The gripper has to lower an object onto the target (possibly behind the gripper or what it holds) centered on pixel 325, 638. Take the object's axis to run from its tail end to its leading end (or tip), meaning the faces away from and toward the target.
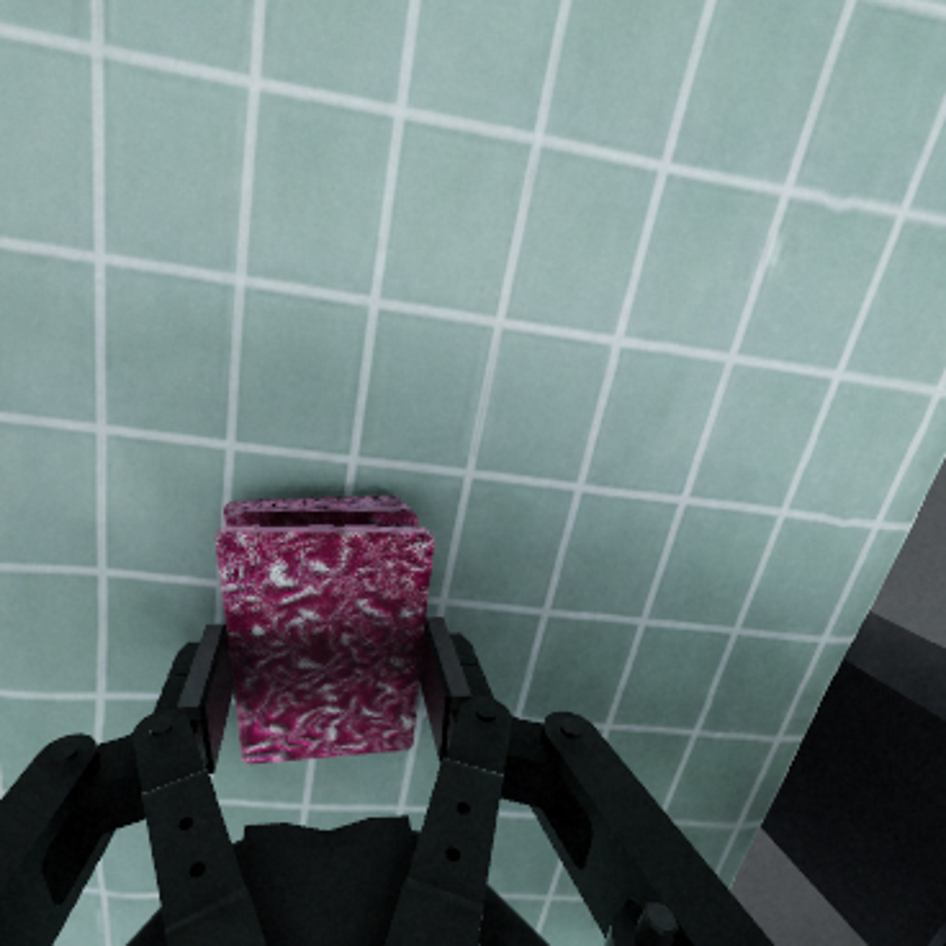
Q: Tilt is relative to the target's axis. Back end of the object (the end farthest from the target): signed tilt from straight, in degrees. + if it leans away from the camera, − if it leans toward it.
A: 10°

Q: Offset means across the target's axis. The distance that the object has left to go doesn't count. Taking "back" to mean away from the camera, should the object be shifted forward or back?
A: back
